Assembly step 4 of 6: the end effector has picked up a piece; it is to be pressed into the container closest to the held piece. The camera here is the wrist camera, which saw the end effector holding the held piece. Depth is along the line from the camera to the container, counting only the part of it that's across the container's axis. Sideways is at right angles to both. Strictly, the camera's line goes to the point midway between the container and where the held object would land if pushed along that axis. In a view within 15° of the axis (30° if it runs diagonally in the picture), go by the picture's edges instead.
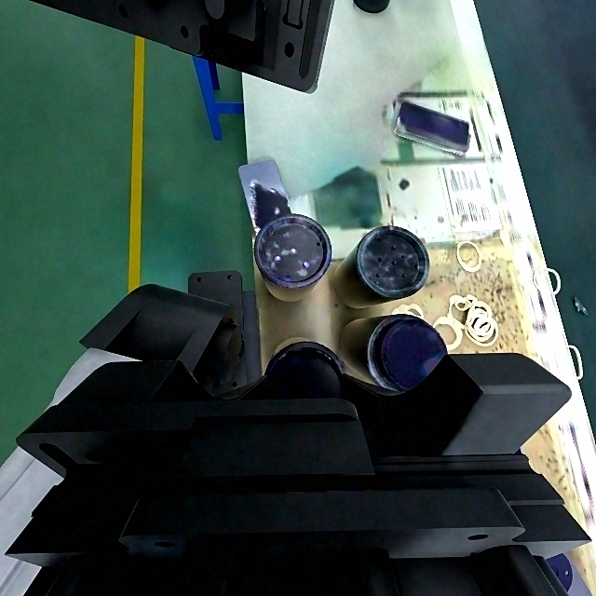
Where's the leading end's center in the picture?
[304, 384]

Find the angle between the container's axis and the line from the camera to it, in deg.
16

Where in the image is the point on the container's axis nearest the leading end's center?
[306, 387]

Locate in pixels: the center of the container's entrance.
[306, 385]

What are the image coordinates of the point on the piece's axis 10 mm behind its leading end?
[305, 388]

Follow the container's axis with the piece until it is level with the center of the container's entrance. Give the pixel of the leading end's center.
[304, 382]

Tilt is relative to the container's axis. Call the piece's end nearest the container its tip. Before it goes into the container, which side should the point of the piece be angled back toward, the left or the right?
It should be angled back toward the left.

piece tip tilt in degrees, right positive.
4

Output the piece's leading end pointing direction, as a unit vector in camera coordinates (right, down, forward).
[0.00, 0.12, 0.99]

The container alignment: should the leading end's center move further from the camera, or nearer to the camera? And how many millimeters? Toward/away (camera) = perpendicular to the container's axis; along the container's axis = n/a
3 mm further

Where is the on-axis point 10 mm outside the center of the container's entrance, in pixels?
[307, 389]

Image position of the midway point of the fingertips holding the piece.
[302, 378]

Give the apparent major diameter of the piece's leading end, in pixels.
75

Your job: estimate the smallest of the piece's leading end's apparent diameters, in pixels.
72

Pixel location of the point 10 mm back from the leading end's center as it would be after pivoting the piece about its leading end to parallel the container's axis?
[306, 388]
